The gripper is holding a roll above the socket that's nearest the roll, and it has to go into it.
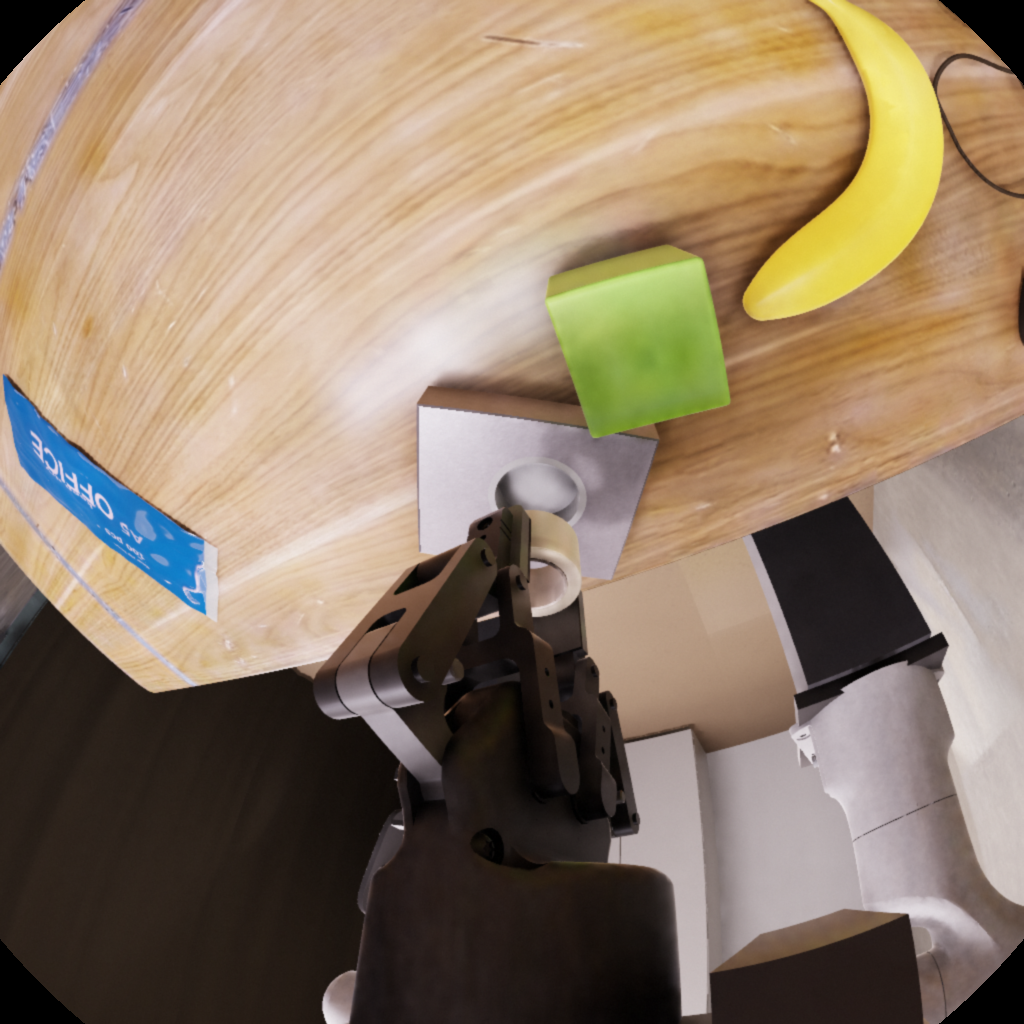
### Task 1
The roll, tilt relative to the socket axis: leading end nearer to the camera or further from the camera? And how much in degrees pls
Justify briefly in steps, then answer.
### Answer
Leading end at (531, 546)
20 mm back along its center line: (531, 580)
If it were straight, that would be at (528, 580)
The difference has a component of 0.3 px nearer to the camera
At about 1.75 px/mm, that's 0.3 / 1.75 = 0.2 mm
Its back end leans asin(0.2 / 20) = 1° that way, so its leading end points further from the camera
=> 1° further
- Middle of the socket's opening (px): (537, 499)
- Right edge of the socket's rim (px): (579, 503)
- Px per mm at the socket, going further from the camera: 1.7
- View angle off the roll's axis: 42°
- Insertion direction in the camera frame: [0.10, -0.61, 0.79]
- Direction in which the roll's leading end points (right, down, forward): [0.05, -0.61, 0.79]
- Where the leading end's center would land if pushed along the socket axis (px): (536, 500)
